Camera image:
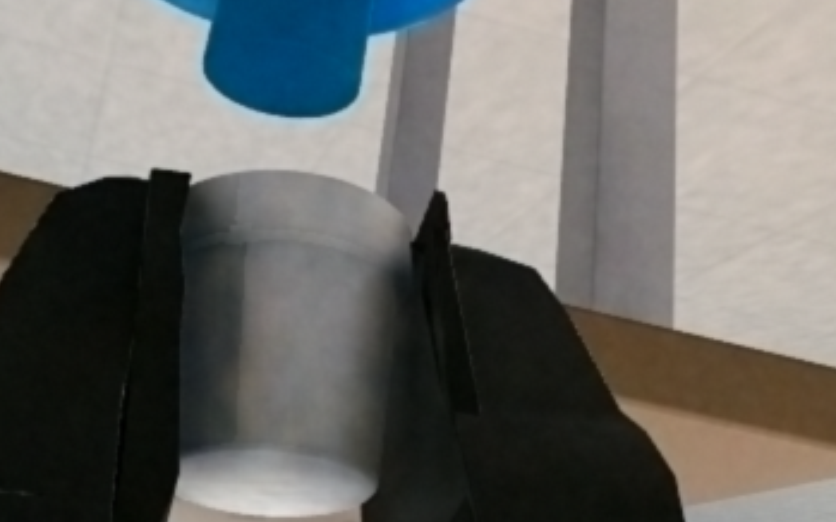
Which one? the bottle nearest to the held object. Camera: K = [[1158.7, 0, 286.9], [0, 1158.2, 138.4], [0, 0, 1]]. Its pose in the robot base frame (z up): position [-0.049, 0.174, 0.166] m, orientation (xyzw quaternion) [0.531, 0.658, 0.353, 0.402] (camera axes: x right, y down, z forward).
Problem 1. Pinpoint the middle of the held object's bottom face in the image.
(282, 236)

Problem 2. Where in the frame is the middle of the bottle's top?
(280, 83)

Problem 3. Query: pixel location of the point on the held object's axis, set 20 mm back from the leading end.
(269, 439)

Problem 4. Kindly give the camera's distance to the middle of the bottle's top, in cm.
11.2 cm

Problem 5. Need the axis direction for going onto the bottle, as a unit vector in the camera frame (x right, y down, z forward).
[0.15, -0.89, 0.43]

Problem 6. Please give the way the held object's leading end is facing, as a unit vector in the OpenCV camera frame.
[0.05, -0.83, 0.56]

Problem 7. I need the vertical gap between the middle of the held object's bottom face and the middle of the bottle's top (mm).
13.4 mm

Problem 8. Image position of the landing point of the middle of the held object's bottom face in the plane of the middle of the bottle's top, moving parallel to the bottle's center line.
(303, 113)

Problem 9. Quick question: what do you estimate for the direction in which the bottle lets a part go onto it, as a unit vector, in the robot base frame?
[0.00, 0.00, -1.00]

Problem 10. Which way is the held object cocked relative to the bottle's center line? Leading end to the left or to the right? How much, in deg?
Left, 5°

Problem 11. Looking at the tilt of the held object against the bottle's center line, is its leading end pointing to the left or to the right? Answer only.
Left

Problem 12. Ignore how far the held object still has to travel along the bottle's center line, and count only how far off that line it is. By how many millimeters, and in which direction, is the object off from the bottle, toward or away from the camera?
5.5 mm away from the camera

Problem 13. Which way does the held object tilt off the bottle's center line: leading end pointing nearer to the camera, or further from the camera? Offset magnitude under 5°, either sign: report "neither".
Further

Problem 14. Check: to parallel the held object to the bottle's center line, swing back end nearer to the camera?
No

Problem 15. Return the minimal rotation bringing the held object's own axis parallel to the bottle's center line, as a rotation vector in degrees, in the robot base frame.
[5, 9, 0]

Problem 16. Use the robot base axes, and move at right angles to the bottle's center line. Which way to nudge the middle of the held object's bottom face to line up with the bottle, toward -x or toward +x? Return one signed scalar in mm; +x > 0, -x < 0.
-5.4

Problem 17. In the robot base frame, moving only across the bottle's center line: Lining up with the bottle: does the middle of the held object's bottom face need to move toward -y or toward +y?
-y

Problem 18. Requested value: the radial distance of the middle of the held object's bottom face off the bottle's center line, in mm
6.2 mm
